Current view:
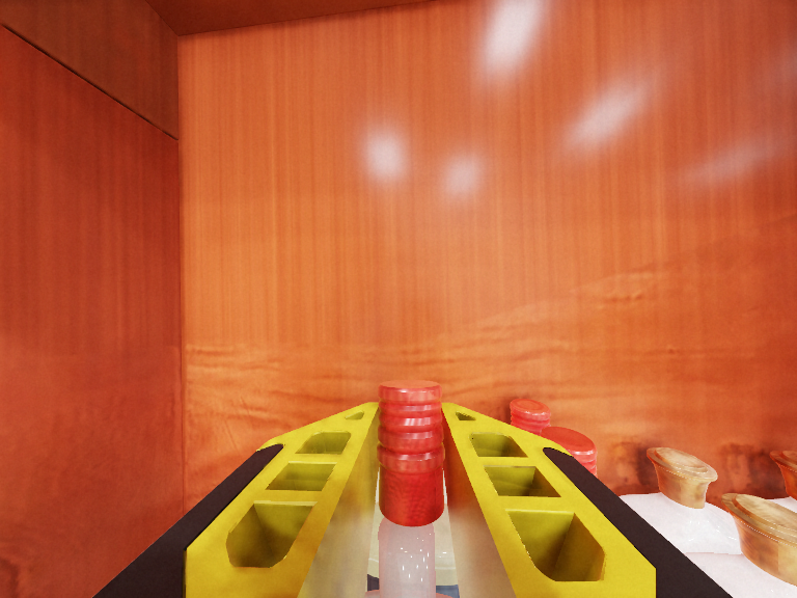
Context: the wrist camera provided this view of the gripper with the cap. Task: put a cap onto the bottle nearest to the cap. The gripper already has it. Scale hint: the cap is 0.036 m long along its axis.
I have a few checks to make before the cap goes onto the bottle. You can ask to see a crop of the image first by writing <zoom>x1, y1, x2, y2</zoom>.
<zoom>240, 318, 520, 598</zoom>
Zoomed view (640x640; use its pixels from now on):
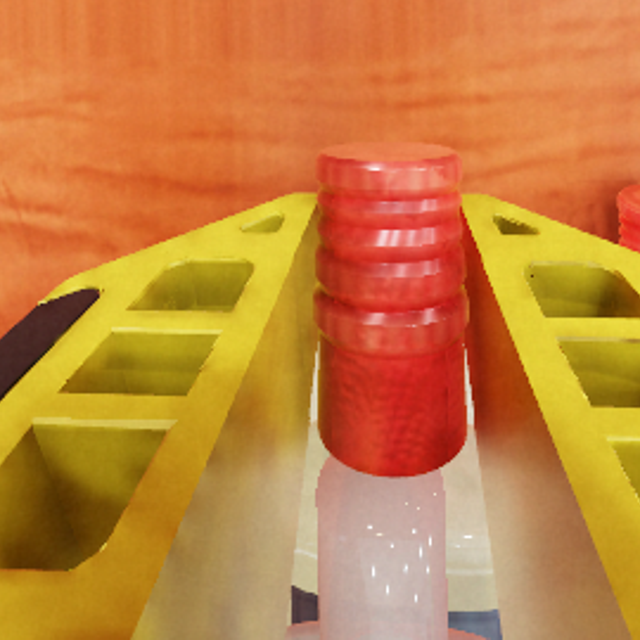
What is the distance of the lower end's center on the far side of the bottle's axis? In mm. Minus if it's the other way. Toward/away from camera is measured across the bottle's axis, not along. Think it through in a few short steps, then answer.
Lower end at (392, 426), bottle at (380, 486)
Gap along the axis ≈ 10.9 mm
Pushed straight on, it lands at (394, 505)
Its miss has a component of 19.1 px closer to the camera
Scale that way ≈ 7.1 px/mm
Offset = 19.1 / 7.1 = 2.7 mm
=> -2.7
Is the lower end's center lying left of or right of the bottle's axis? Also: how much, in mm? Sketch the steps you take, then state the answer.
Lower end at (392, 426), bottle at (380, 486)
Gap along the axis ≈ 10.9 mm
Pushed straight on, it lands at (394, 505)
Its miss has a component of 13.5 px right
Scale that way ≈ 7.06 px/mm
Offset = 13.5 / 7.06 = 1.9 mm
=> Right, 1.9 mm
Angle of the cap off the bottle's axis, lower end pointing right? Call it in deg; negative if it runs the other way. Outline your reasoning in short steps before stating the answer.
Lower end at (392, 426)
30 mm back along its center line: (388, 195)
If it were straight, that would be at (386, 210)
The difference has a component of 3.1 px right
At about 6.87 px/mm, that's 3.1 / 6.87 = 0.5 mm
Its back end leans asin(0.5 / 30) = 1° that way, so its lower end points left
=> -1
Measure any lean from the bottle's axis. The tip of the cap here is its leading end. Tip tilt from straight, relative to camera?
12° toward the camera.
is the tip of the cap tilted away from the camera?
no
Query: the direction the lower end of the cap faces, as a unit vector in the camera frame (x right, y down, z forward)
[0.01, 0.98, -0.21]
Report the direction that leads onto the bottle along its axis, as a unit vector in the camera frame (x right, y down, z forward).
[0.02, 1.00, -0.01]
